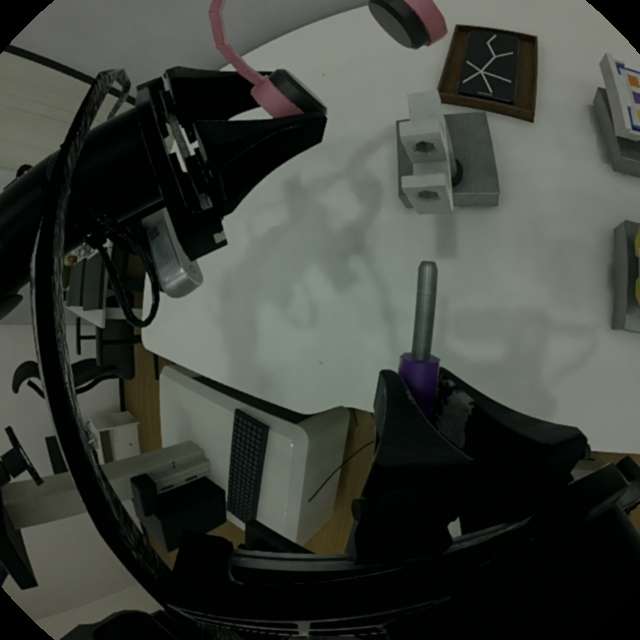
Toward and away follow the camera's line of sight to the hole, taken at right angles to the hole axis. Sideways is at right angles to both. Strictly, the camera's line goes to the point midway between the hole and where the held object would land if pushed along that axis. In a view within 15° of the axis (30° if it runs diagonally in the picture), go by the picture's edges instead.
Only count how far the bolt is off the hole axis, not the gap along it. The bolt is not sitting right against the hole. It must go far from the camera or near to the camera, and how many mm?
Far from the camera, by 5.5 mm.

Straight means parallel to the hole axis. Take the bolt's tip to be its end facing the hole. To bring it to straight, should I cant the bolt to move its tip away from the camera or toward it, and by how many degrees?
Tip away from the camera, 8°

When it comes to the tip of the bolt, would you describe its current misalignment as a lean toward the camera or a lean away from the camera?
Toward

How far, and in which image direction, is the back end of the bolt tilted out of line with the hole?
2° to the left

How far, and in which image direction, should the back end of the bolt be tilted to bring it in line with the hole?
2° to the right
